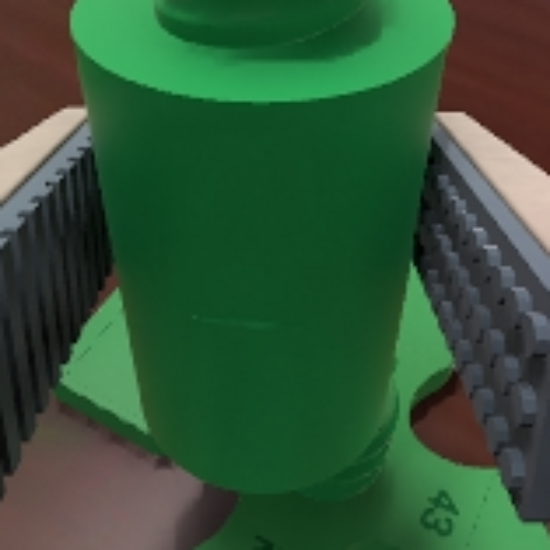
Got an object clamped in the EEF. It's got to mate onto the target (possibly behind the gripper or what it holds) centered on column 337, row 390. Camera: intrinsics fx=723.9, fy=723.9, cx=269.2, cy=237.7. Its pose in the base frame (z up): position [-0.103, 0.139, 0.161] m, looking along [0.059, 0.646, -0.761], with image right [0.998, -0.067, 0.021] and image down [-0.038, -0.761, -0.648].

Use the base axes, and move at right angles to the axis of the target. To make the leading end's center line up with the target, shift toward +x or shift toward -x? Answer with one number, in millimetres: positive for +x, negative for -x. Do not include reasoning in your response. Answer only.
14.4

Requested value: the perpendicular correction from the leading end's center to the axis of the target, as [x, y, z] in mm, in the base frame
[14.4, 3.6, 0.0]

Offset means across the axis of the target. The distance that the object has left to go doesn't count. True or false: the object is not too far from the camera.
True

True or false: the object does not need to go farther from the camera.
False

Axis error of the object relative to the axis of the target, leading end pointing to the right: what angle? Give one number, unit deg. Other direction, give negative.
2

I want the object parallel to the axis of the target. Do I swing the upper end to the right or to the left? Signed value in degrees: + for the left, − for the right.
-2

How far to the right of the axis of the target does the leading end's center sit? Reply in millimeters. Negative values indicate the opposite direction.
-13.4

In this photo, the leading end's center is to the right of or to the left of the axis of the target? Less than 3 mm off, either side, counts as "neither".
left

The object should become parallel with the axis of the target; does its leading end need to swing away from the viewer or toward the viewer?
away

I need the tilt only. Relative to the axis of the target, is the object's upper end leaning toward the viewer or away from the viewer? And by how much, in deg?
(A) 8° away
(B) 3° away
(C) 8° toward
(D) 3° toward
A

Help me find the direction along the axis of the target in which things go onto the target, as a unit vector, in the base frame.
[0.00, 0.00, -1.00]
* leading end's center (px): (263, 381)
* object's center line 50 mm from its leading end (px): (262, 134)
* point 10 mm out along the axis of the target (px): (343, 363)
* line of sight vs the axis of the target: 29°
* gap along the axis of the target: 11.5 mm
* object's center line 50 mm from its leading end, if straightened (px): (269, 173)
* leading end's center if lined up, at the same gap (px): (343, 358)
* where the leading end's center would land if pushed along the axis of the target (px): (262, 412)
